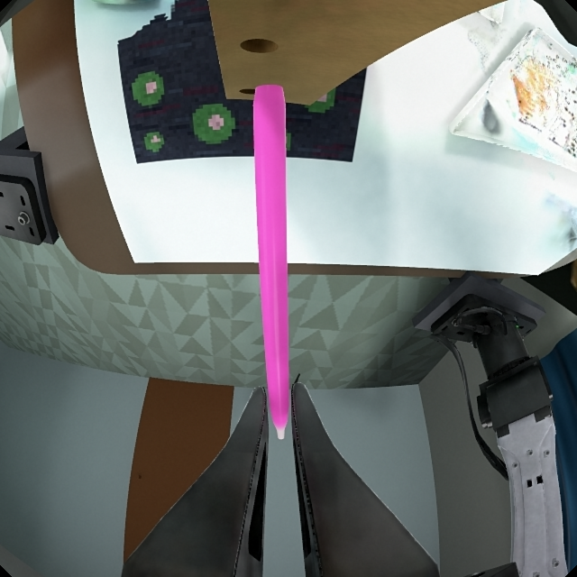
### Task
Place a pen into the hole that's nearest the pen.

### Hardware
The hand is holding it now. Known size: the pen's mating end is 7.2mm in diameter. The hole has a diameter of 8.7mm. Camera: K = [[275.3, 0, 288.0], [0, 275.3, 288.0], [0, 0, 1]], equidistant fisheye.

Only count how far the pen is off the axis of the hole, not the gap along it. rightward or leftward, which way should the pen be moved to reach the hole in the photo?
leftward
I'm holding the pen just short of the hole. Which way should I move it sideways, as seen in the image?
Left.
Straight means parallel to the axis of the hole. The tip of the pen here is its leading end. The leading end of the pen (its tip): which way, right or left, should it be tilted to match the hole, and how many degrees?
Right, 5°
